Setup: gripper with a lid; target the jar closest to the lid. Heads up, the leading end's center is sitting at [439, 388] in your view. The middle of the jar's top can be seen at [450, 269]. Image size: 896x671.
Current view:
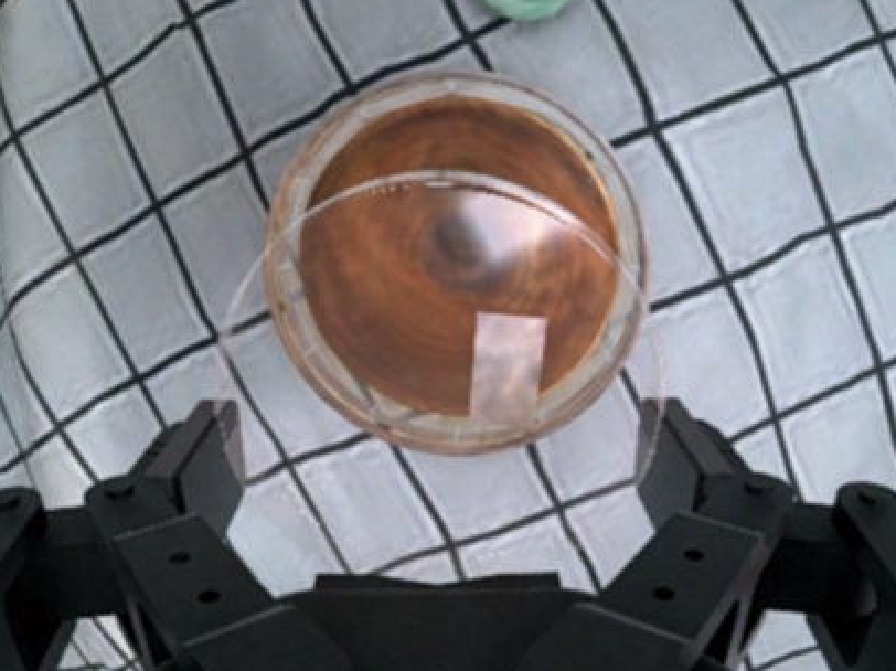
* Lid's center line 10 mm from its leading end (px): [439, 410]
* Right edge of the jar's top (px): [653, 273]
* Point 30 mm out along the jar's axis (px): [425, 295]
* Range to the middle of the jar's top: 15.1 cm
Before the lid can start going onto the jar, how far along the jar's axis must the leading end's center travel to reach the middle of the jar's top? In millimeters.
Hard to tell when looking along the axis: probably 0 to 16 mm. A look from the side would help.
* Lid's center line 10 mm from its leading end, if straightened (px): [431, 404]
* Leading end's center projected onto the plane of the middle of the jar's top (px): [447, 371]
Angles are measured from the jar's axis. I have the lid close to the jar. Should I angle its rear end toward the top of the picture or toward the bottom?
Top
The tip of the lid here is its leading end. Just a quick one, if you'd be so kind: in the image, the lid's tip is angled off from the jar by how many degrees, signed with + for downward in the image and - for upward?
-7°
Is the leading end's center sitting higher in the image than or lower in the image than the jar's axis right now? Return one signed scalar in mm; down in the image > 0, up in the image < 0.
21.8
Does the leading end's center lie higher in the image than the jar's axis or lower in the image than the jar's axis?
Lower
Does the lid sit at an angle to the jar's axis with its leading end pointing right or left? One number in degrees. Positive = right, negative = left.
-8
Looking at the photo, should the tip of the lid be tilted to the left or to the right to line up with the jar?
To the right.
